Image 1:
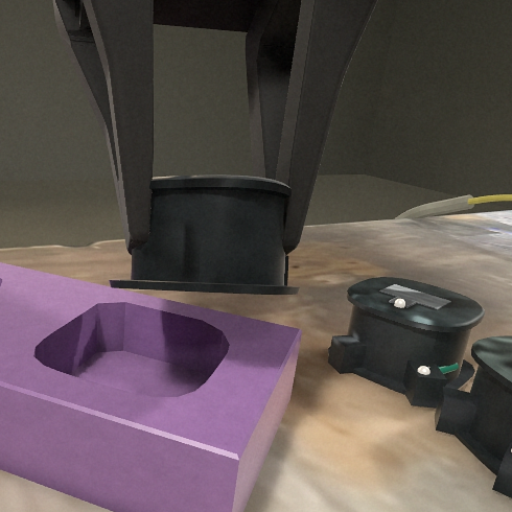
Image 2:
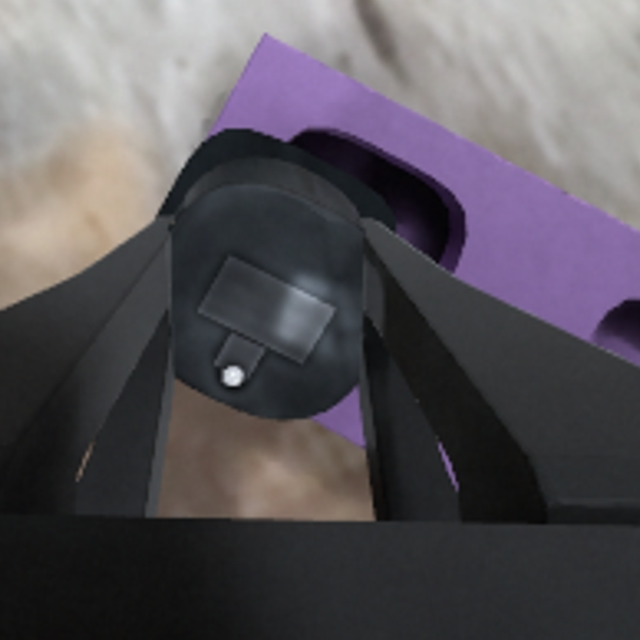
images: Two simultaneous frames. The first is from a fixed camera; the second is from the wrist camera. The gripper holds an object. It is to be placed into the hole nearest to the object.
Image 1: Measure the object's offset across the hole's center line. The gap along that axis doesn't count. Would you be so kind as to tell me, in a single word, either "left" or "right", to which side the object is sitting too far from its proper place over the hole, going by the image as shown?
right

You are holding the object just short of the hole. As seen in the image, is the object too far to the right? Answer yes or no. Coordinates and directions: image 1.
Yes

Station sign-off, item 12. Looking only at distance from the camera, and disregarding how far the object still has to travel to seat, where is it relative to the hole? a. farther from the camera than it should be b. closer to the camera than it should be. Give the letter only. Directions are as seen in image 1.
a

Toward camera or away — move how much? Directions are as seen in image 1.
1.3 mm toward the camera.

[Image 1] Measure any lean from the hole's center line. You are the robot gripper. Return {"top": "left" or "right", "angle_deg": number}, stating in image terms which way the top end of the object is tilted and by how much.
{"top": "left", "angle_deg": 2.6}

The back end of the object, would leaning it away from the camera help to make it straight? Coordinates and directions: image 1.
No

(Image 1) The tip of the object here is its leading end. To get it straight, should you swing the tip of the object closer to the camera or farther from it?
farther

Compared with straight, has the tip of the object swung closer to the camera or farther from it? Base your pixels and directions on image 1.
closer
